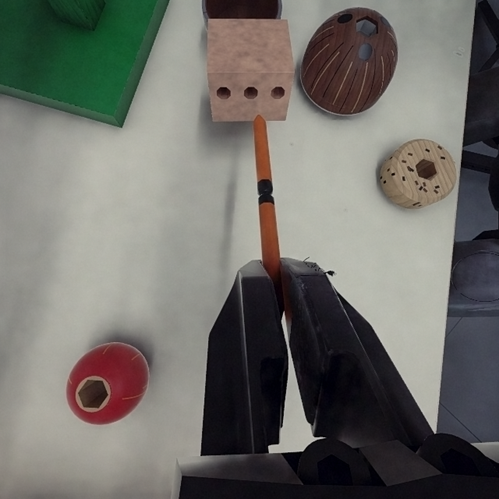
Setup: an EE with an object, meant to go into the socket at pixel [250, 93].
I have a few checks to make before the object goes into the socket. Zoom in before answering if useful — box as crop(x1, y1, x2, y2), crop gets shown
crop(200, 50, 340, 190)
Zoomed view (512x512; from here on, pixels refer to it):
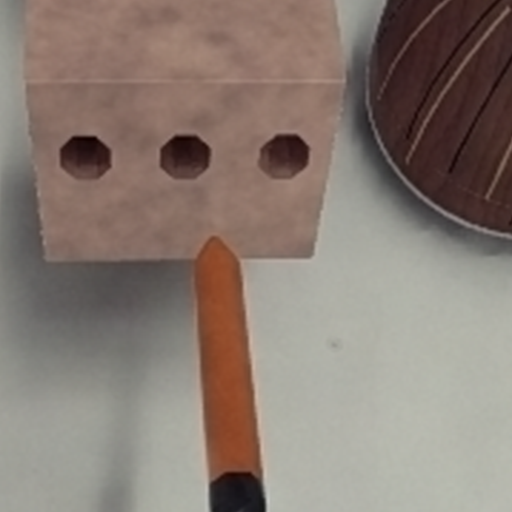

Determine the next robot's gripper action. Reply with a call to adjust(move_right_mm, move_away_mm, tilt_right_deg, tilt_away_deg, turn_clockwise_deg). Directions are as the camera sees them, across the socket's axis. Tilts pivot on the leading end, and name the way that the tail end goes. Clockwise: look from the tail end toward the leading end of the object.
adjust(-3.5, 5.1, 0, 10, 0)
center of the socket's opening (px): [185, 157]
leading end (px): [214, 244]
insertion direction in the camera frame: [-0.04, -0.93, 0.37]
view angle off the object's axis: 34 degrees
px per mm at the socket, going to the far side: 5.6
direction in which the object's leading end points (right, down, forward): [-0.03, -0.85, 0.52]

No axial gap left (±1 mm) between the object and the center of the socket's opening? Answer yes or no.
no
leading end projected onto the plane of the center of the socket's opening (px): [206, 126]
